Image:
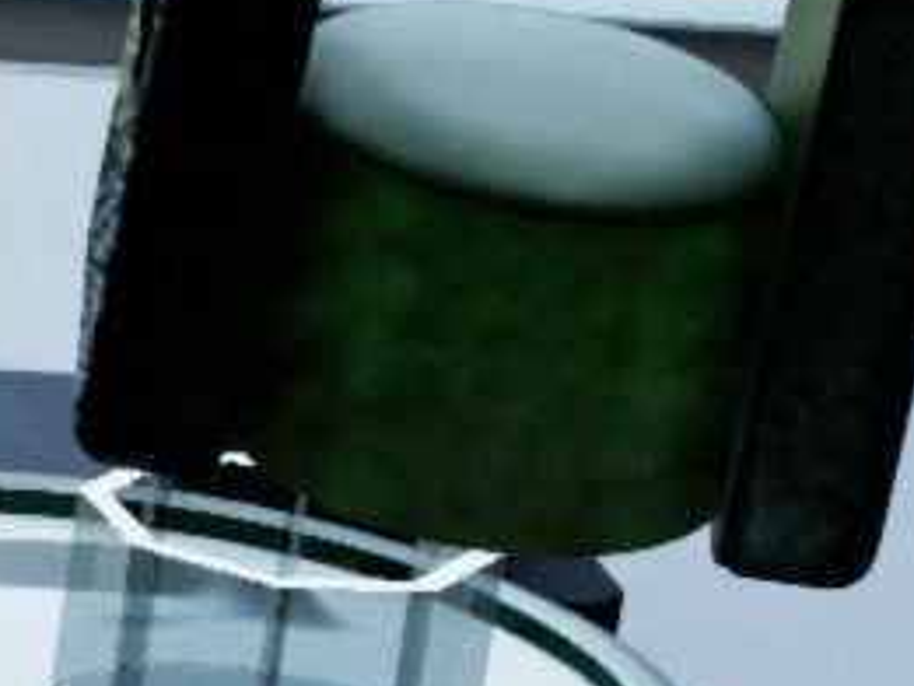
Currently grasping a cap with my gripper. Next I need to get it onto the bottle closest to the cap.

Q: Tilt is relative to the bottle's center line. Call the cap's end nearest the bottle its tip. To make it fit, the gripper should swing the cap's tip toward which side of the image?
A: Right

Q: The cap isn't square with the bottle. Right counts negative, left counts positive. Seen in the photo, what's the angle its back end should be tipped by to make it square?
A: 2°

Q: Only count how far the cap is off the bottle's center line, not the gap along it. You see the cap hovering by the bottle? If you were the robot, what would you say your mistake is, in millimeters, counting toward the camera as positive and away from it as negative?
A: -3 mm

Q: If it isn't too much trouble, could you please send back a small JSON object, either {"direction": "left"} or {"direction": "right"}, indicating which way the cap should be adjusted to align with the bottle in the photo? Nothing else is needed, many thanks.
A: {"direction": "left"}

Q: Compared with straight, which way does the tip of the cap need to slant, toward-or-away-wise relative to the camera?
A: Toward the camera
